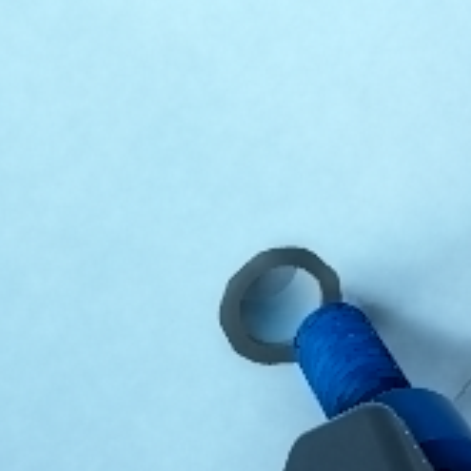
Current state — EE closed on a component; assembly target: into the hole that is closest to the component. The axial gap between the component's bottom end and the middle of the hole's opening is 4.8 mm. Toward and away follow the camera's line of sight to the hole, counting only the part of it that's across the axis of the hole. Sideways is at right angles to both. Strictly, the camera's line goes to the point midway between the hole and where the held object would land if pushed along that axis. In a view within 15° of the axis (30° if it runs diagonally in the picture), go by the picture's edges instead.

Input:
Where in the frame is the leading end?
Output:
(330, 337)

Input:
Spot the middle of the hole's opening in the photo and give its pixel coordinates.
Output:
(281, 306)

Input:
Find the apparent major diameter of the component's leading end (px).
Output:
83

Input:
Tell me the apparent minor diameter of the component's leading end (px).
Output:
69

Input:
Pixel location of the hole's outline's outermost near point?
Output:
(263, 272)

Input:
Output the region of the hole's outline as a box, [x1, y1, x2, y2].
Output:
[239, 266, 323, 347]

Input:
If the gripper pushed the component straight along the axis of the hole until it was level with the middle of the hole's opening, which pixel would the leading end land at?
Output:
(318, 313)

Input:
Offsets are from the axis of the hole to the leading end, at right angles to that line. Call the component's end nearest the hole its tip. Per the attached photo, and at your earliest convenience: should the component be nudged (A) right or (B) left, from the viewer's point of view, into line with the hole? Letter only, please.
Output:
B

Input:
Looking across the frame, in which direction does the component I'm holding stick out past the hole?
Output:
To the right.

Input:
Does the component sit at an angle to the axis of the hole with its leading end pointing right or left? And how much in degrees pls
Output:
1 degree left

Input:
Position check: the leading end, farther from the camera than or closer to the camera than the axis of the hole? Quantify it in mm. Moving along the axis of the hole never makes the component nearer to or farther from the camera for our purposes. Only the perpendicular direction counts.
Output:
2.8 mm farther

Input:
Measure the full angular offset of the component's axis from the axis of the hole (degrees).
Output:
1
